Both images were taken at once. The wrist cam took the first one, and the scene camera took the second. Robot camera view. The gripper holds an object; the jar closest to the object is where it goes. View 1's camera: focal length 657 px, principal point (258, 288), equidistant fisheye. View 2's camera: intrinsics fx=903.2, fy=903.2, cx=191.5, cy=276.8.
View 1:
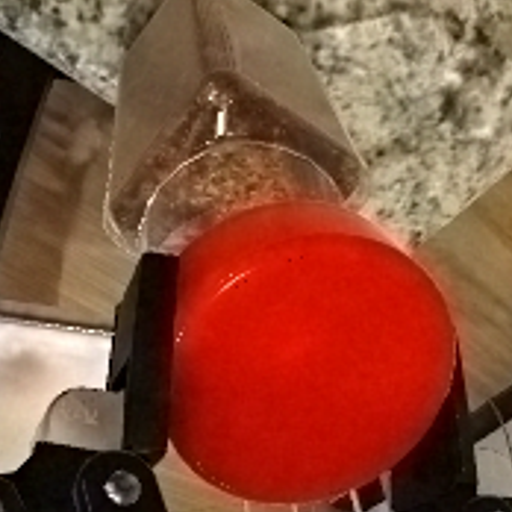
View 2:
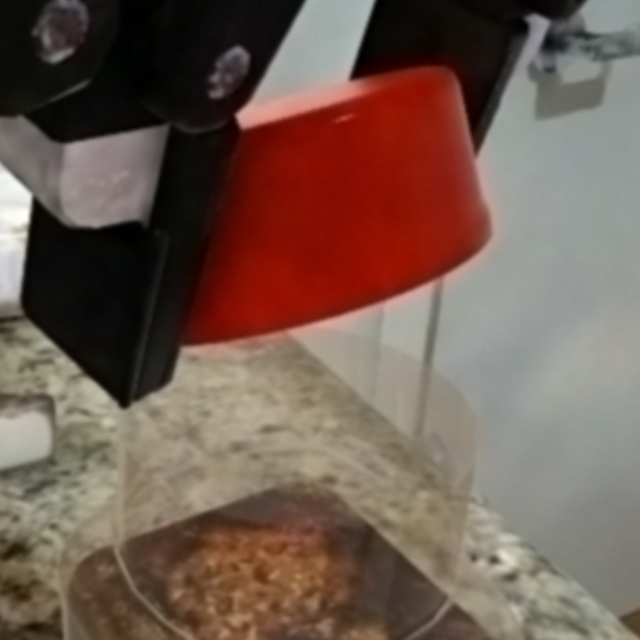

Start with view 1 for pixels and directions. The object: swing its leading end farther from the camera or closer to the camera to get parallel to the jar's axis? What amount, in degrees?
closer, 18 deg
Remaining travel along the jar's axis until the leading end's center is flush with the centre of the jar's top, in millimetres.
19 mm
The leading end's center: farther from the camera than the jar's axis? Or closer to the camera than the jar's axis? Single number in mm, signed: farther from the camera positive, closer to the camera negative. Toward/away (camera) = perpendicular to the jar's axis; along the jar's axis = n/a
-4
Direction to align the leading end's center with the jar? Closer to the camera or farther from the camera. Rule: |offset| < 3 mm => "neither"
farther
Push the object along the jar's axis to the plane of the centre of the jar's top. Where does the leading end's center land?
(273, 275)
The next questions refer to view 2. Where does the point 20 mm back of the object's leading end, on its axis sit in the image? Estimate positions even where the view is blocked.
(245, 130)
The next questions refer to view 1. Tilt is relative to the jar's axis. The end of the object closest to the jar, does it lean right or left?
It leans left.
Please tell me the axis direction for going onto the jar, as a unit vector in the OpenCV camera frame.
[-0.13, -0.66, 0.74]
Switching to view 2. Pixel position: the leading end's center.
(280, 272)
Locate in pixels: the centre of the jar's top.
(294, 407)
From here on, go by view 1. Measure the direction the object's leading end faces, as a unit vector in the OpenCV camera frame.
[-0.22, -0.37, 0.90]
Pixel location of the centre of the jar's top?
(255, 291)
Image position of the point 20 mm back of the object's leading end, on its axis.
(316, 382)
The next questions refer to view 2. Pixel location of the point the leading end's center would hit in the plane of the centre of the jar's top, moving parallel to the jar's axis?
(274, 386)
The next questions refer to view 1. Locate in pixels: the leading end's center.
(286, 334)
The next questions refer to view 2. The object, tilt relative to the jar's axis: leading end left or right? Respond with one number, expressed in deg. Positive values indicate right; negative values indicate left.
17
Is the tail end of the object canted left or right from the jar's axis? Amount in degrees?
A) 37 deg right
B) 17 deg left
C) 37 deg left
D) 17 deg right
B
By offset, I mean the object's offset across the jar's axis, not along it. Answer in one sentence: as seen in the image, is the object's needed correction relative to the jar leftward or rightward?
Its needed correction is rightward.
